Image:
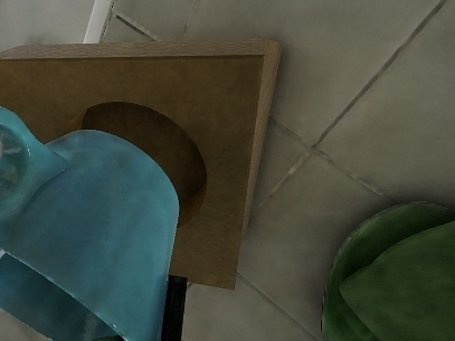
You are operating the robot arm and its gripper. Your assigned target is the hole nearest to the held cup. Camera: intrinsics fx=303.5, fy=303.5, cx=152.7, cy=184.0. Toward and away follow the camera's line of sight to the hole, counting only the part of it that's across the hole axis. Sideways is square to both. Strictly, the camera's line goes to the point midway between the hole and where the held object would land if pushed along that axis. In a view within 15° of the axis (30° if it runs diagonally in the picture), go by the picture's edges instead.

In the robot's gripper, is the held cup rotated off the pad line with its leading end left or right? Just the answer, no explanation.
Right
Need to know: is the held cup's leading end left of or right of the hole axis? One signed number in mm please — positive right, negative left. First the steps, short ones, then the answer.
Leading end at [116, 186], hole at [129, 177]
Gap along the axis ≈ 12.2 mm
Pushed straight in, it lands at [124, 173]
Its miss has a component of 6.4 px left
Scale that way ≈ 1.93 px/mm
Offset = 6.4 / 1.93 = 3.3 mm
=> -3.3
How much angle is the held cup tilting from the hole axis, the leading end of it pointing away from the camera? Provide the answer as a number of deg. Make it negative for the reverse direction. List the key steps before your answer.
Leading end at [116, 186]
50 mm back along its center line: [52, 272]
If it were straight, that would be at [67, 265]
The difference has a component of 17.2 px away from the camera
At about 1.45 px/mm, that's 17.2 / 1.45 = 11.9 mm
Its back end leans asin(11.9 / 50) = 14° that way, so its leading end points toward the camera
=> -14
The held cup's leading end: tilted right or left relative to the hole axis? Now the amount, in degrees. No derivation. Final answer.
4° right
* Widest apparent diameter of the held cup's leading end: 139 px
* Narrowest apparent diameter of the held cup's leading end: 79 px
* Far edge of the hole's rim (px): [102, 221]
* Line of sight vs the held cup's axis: 56°
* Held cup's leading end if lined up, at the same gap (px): [121, 190]
